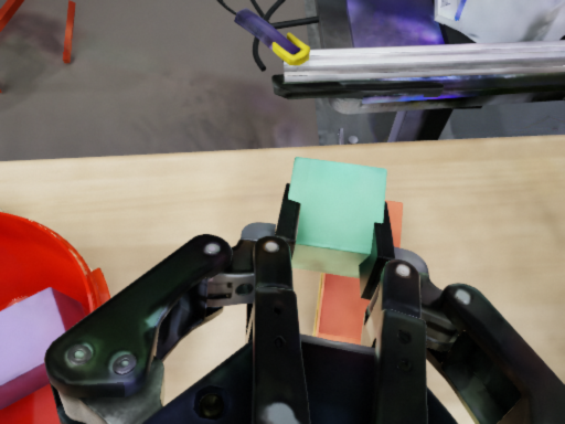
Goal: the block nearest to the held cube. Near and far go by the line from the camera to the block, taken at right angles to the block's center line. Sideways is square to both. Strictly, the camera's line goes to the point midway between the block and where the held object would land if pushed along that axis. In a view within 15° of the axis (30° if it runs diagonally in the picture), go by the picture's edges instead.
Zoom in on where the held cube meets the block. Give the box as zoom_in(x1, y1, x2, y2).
zoom_in(130, 84, 470, 424)
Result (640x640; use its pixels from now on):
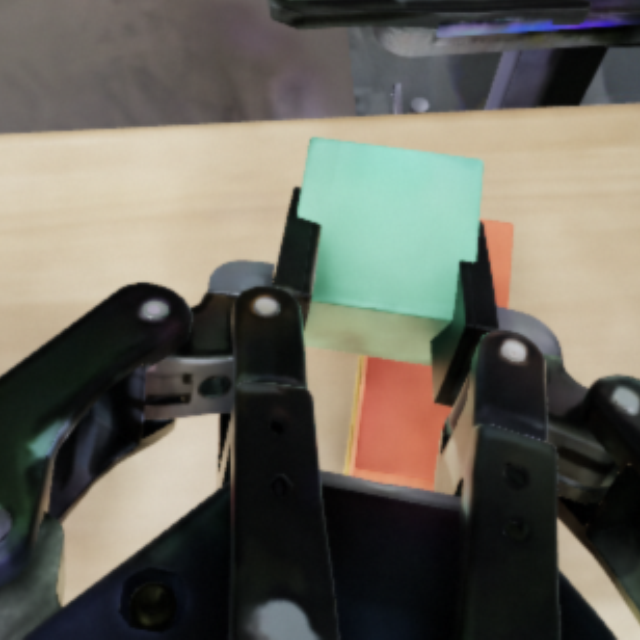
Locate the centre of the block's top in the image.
[439, 336]
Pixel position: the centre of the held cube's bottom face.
[366, 284]
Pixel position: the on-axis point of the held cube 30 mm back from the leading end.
[381, 241]
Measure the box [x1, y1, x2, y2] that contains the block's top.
[353, 204, 515, 493]
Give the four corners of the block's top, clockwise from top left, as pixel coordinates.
[388, 204], [515, 222], [499, 493], [353, 467]
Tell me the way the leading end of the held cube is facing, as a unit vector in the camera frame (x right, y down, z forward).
[-0.01, 0.36, 0.93]
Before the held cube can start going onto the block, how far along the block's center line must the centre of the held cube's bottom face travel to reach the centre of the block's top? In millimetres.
27 mm
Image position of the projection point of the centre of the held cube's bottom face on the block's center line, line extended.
[456, 301]
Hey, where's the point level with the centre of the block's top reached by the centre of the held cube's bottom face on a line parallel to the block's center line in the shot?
[359, 321]
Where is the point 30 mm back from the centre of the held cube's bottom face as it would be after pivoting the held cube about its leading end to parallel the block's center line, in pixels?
[377, 231]
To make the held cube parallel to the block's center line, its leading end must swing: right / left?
Right
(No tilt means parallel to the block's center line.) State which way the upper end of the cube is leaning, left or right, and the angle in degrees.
Right, 3 degrees
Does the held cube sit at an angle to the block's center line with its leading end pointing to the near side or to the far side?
Far side
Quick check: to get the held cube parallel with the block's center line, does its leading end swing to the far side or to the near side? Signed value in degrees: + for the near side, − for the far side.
3
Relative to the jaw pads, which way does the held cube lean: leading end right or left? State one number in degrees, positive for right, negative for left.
3
